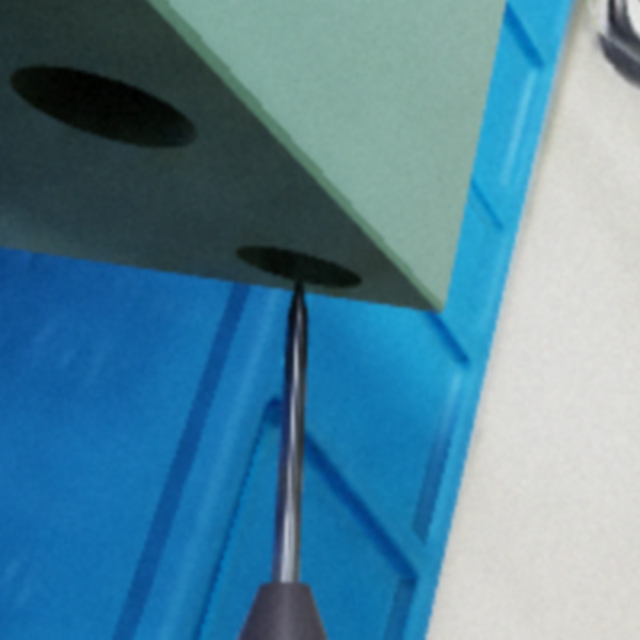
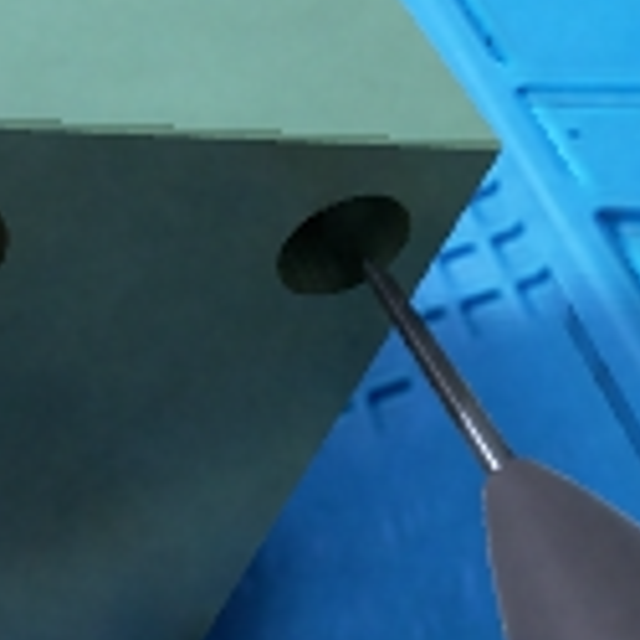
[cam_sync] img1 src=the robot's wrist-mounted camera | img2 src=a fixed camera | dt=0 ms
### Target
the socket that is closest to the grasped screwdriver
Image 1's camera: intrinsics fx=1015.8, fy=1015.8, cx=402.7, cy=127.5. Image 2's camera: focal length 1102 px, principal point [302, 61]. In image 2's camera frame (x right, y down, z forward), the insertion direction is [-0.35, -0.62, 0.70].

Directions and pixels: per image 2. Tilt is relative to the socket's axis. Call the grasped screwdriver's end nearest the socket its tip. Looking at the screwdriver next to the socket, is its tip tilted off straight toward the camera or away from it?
Its tip is tilted off away from the camera.

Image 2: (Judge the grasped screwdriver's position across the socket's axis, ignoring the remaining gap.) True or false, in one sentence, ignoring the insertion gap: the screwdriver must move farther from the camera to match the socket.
False, it must not move farther from the camera.
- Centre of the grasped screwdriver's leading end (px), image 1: [299, 281]
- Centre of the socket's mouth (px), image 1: [298, 267]
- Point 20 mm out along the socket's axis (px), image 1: [232, 524]
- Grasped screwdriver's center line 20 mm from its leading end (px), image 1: [287, 533]
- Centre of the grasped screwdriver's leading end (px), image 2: [365, 257]
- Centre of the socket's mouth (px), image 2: [345, 247]
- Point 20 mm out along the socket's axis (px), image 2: [471, 494]
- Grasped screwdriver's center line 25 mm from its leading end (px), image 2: [526, 502]
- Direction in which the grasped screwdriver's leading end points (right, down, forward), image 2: [-0.29, -0.36, 0.89]
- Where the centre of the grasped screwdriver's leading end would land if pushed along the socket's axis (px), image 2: [361, 250]
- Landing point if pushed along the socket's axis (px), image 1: [301, 273]
